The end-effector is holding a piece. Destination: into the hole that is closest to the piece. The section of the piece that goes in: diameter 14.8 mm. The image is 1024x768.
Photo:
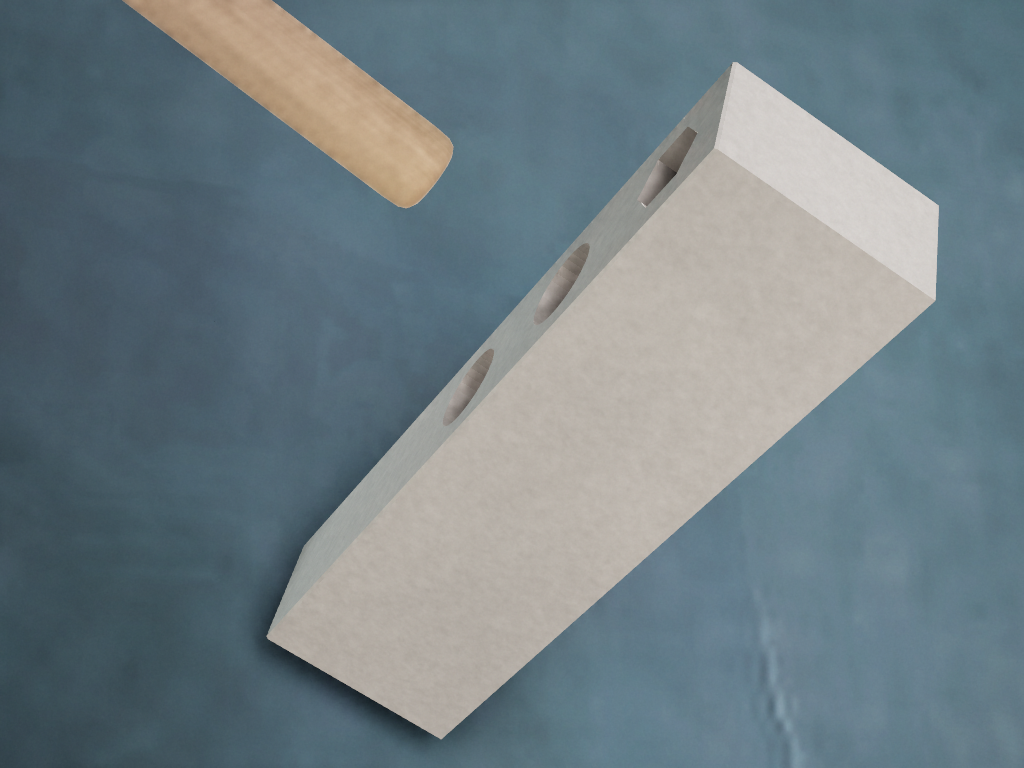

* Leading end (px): (432, 179)
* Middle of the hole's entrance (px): (561, 283)
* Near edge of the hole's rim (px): (570, 290)
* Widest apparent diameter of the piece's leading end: 82 px
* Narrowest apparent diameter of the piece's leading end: 12 px
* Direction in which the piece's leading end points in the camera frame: [0.78, 0.57, 0.25]
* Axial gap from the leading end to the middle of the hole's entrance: 30 mm
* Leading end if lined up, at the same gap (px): (420, 191)
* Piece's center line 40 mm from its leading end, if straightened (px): (230, 45)
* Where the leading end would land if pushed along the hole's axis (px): (575, 273)

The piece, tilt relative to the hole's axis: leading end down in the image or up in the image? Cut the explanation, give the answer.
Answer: Down

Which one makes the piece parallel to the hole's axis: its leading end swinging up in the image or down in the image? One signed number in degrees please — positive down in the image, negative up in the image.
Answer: -4

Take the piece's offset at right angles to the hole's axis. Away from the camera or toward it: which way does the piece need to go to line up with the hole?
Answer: away

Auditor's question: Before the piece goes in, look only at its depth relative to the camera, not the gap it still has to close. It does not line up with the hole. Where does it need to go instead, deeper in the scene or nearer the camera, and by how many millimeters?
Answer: Deeper in the scene, 5 mm

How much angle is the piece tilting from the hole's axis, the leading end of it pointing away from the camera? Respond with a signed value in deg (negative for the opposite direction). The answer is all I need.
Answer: 1
